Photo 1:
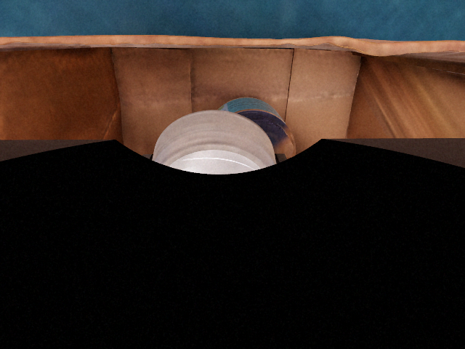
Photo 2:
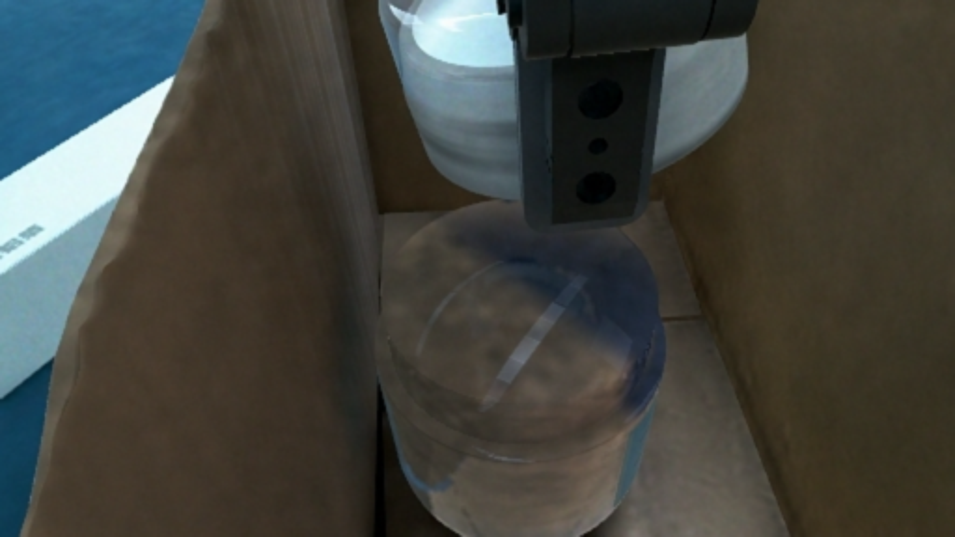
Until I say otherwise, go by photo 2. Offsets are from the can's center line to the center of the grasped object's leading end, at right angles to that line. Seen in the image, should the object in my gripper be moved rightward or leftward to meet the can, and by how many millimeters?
Leftward, 11.2 mm
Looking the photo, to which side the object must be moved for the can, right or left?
Left
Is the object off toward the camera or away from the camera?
away from the camera
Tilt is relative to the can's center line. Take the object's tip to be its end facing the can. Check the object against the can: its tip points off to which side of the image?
Right
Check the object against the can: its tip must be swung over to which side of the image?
Left
